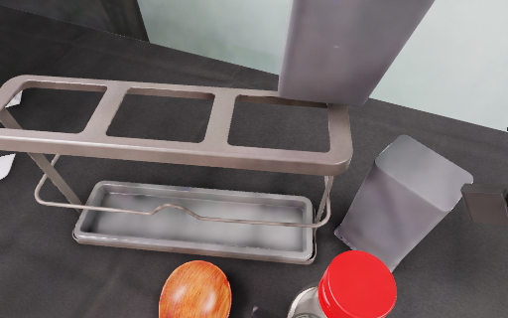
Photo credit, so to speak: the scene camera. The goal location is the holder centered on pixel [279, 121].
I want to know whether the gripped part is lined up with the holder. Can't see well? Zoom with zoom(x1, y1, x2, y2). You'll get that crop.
zoom(170, 0, 450, 280)
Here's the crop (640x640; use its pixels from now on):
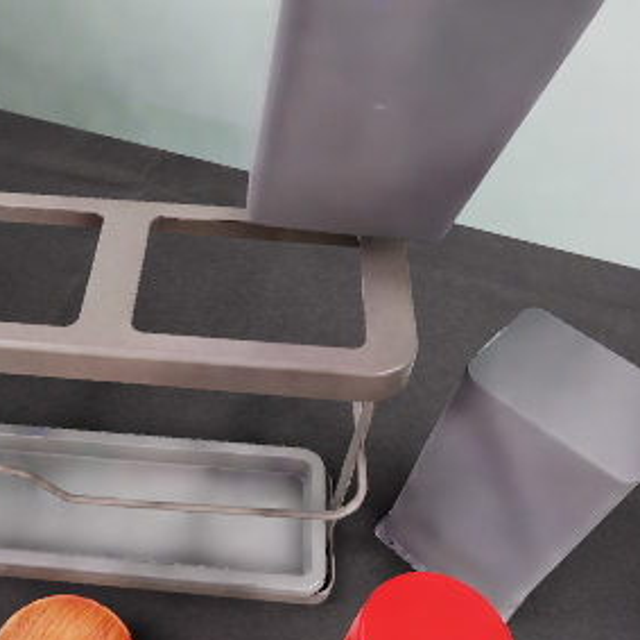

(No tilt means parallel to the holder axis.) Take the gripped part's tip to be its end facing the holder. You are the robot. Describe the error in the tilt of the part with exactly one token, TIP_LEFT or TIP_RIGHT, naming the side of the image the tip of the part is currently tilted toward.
TIP_LEFT

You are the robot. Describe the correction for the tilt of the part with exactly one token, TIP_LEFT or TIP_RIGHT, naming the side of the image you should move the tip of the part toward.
TIP_RIGHT

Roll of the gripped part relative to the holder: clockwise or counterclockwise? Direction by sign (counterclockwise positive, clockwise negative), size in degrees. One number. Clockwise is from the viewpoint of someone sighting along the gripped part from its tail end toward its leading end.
0

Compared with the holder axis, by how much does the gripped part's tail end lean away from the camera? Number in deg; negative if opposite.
-15

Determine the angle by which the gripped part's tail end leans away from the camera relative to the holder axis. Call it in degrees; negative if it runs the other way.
-15

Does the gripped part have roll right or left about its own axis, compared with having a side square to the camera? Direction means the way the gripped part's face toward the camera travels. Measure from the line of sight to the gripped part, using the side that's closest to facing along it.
Right

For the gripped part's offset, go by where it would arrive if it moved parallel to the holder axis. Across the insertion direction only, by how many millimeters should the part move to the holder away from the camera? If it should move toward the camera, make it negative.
-40.2 mm

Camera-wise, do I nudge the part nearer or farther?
nearer

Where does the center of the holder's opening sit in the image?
[250, 277]

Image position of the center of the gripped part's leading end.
[347, 173]

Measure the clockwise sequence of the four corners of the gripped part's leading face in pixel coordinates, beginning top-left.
[254, 106], [442, 126], [446, 246], [244, 225]

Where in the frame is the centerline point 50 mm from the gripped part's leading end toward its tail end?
[396, 41]

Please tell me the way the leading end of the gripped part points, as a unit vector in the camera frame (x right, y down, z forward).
[-0.03, 0.37, 0.93]

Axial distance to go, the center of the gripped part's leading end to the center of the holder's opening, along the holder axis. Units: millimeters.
7.7 mm

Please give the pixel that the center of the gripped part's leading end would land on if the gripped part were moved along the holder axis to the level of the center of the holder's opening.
[342, 194]
